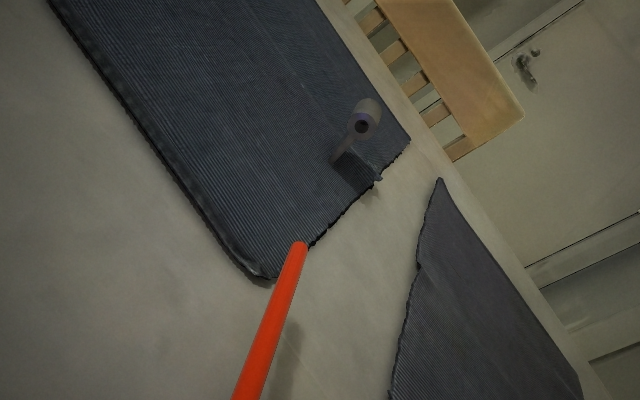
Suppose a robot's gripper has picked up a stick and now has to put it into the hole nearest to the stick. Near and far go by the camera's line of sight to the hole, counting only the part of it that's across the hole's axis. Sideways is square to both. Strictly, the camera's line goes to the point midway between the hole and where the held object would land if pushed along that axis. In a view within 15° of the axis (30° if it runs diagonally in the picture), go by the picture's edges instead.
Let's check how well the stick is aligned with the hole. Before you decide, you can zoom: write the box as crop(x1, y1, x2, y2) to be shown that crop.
crop(200, 90, 410, 300)
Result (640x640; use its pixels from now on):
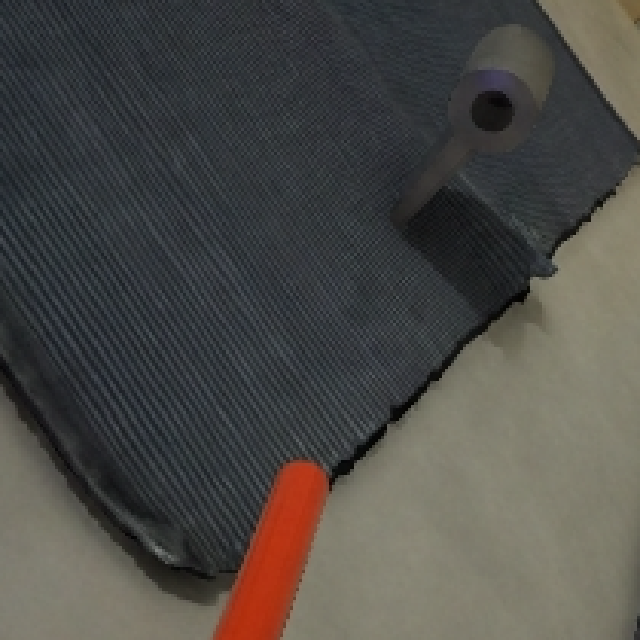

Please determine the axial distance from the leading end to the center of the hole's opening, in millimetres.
164.3 mm

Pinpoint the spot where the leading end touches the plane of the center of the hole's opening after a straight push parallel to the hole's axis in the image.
[467, 137]

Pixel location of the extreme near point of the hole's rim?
[501, 92]

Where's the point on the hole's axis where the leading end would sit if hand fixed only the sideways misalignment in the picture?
[341, 448]

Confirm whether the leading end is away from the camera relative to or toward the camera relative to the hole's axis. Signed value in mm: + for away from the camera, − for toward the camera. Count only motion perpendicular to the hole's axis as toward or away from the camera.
8.5

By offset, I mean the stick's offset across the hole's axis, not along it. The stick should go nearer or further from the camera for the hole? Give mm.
Nearer, 8.5 mm.

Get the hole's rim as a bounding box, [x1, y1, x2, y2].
[470, 90, 513, 132]

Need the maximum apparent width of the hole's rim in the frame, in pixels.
44 px

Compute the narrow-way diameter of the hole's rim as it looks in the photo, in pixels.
41 px

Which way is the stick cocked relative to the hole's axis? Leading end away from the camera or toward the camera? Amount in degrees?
Away, 3 degrees

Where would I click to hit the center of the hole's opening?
[492, 111]

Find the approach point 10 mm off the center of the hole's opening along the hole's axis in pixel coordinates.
[486, 124]

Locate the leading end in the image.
[303, 483]

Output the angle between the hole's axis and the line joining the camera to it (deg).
19 degrees

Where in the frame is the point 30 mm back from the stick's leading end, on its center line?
[263, 594]
